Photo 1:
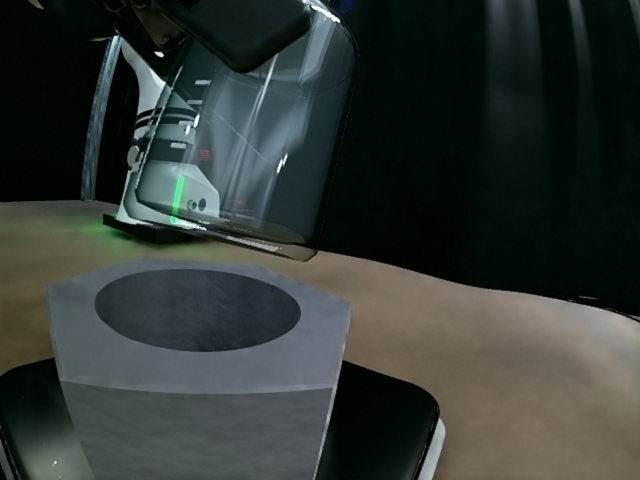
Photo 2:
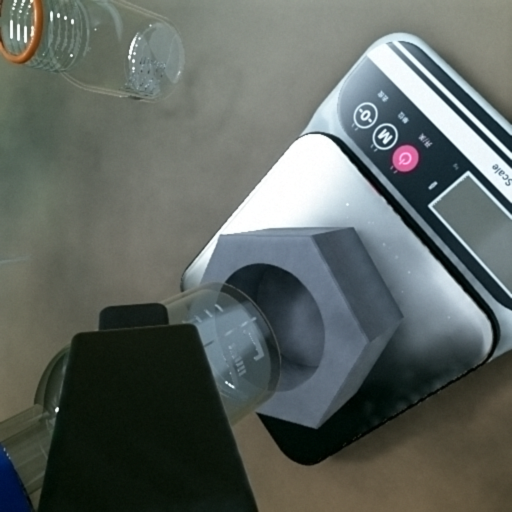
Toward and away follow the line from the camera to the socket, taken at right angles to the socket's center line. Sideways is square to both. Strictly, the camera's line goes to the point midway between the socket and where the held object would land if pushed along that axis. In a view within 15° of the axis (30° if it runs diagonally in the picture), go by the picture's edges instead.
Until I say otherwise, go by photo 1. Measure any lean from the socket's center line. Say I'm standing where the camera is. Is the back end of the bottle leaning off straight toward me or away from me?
Away
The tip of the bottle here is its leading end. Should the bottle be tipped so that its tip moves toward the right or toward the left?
Its tip should move toward the right.
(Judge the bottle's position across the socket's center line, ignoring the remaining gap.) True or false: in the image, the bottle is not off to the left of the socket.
True
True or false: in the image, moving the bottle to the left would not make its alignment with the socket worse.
True
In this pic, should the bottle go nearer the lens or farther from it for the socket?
Nearer
